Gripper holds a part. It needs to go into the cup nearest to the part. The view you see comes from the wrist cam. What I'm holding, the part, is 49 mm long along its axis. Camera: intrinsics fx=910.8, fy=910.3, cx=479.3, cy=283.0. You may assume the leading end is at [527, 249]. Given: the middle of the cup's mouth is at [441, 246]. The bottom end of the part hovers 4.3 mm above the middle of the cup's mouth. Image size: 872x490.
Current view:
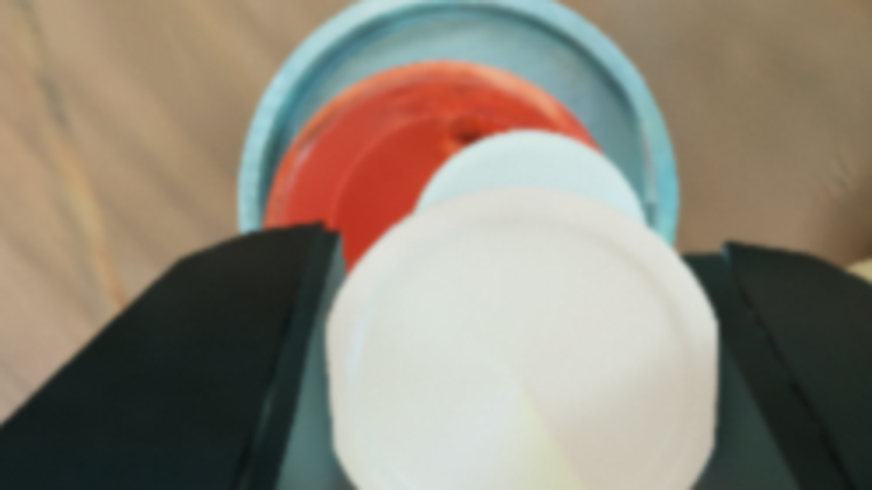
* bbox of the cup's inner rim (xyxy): [279, 78, 608, 409]
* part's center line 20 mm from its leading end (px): [525, 289]
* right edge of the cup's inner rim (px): [609, 246]
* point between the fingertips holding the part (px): [512, 307]
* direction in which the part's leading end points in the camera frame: [0.06, -0.24, 0.97]
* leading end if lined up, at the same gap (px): [438, 247]
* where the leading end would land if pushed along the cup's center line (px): [528, 248]
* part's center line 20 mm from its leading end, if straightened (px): [524, 258]
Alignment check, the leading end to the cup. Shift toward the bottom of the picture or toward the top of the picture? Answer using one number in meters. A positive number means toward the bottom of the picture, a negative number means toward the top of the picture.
0.000
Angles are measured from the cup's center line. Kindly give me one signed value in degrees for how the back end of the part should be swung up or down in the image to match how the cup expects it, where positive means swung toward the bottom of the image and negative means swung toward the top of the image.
-9°
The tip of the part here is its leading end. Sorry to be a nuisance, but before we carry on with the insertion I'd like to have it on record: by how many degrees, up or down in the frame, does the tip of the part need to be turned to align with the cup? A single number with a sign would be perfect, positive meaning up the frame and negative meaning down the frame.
-9°
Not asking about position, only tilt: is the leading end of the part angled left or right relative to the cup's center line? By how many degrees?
0°
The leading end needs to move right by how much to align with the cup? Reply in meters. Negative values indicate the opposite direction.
-0.011
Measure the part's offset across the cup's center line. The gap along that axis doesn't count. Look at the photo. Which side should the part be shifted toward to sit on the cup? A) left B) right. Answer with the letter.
A
